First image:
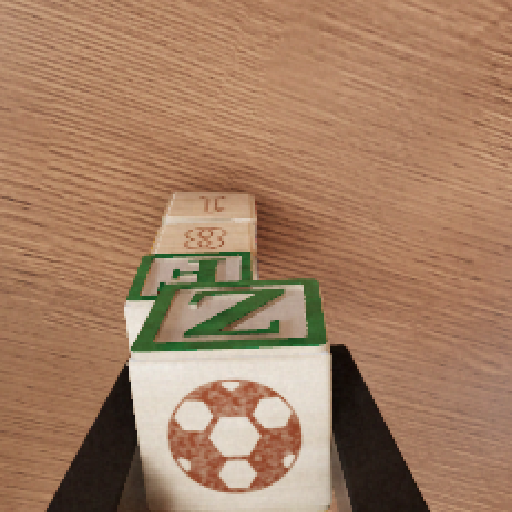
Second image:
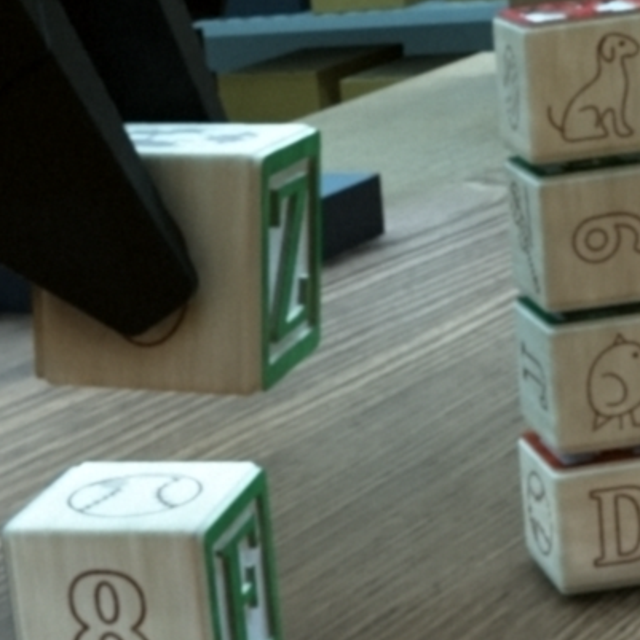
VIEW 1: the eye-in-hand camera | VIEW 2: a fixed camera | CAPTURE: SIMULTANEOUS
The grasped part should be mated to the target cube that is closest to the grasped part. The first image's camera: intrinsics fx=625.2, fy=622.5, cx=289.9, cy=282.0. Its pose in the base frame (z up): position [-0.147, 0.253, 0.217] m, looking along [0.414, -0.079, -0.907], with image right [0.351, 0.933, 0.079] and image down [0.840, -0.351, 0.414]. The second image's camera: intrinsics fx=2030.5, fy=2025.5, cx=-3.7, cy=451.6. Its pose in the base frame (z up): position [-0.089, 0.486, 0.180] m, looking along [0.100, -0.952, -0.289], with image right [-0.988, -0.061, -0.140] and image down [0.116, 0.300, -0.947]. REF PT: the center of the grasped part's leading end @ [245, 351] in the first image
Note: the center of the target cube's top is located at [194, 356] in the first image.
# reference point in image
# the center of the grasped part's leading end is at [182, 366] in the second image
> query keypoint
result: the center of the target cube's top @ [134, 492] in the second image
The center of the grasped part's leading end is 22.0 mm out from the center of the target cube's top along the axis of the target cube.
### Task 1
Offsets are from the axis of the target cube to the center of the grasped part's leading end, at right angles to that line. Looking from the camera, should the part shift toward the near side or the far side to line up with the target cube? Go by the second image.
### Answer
Far side

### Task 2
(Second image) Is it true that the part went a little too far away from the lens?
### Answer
No

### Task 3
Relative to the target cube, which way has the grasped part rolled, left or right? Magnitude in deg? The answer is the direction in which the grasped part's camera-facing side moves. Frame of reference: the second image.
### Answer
right, 1°

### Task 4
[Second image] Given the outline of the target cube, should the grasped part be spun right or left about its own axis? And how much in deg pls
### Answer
left, 1°

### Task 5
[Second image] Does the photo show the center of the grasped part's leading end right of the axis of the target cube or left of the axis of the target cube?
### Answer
right

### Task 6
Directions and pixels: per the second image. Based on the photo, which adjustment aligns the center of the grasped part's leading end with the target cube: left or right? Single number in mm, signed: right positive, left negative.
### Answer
-8

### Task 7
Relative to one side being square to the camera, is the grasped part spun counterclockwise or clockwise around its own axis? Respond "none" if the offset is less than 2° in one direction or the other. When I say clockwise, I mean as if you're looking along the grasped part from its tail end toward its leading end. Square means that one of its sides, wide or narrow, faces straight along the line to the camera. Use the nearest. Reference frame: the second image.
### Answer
clockwise

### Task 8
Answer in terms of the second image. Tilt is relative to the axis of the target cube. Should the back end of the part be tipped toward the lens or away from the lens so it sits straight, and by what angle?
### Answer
Toward the lens, 2°

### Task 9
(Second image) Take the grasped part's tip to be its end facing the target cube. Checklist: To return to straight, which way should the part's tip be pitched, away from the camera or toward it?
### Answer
The tip should be pitched 2° away from the camera.
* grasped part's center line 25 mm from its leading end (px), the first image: [236, 421]
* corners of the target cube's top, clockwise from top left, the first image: [122, 302], [255, 296], [259, 405], [136, 411]
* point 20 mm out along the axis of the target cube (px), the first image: [188, 406]
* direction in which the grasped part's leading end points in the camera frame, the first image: [-0.01, -0.34, 0.94]
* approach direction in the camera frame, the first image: [-0.08, -0.41, 0.91]
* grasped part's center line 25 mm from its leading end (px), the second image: [179, 173]
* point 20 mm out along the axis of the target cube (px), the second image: [117, 357]
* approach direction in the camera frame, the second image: [0.14, 0.95, 0.29]
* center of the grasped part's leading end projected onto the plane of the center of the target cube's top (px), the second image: [200, 524]
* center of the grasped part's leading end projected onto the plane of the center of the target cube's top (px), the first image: [244, 301]

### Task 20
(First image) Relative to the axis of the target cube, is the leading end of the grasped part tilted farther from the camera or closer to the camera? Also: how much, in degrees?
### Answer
farther, 4°

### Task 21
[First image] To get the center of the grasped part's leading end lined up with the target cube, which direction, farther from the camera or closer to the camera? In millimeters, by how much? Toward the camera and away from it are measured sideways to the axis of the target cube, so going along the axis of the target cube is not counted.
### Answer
farther, 15 mm
